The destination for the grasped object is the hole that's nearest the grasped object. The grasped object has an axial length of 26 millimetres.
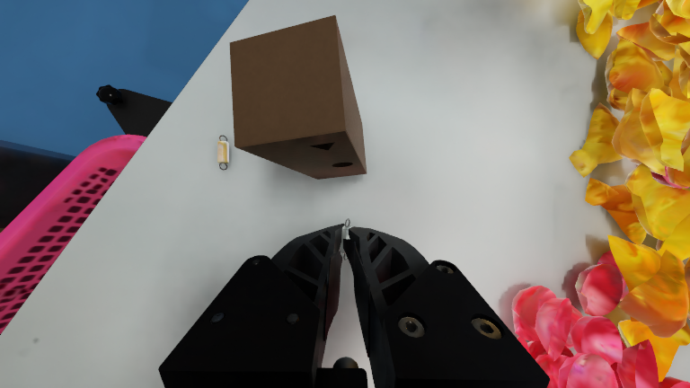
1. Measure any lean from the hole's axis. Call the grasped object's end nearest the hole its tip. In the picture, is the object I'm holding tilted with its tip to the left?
No
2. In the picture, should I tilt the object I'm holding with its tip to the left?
Yes
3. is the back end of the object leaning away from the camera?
yes
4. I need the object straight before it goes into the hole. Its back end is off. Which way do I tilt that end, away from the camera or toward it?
Toward the camera.
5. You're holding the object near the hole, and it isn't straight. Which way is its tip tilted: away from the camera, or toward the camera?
toward
